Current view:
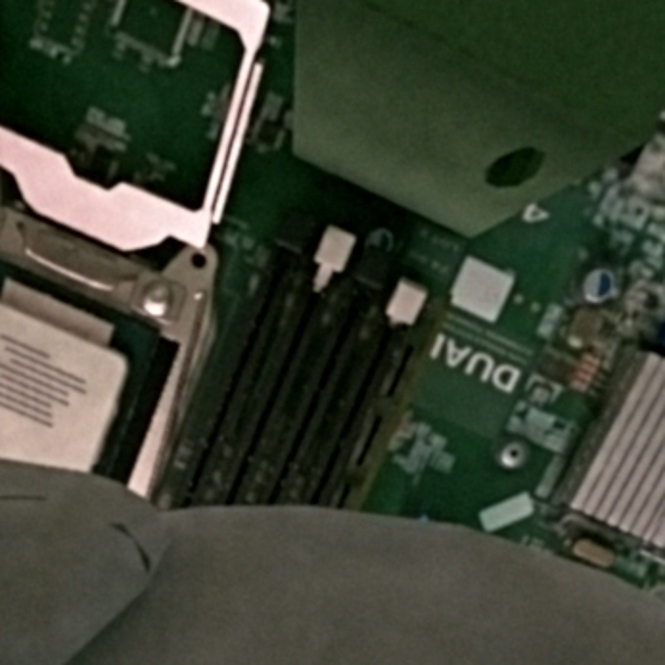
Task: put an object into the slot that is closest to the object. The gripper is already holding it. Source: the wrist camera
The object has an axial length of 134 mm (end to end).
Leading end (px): [435, 302]
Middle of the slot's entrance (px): [512, 169]
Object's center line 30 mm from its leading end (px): [363, 463]
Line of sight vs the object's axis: 79.5°
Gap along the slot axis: 23 mm
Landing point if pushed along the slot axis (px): [496, 166]
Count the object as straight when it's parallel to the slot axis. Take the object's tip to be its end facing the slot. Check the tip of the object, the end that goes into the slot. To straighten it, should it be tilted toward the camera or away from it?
Toward the camera
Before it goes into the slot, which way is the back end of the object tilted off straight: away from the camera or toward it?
The back end is tilted 5.7° toward the camera.
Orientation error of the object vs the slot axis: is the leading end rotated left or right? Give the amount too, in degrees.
Left, 0.2°
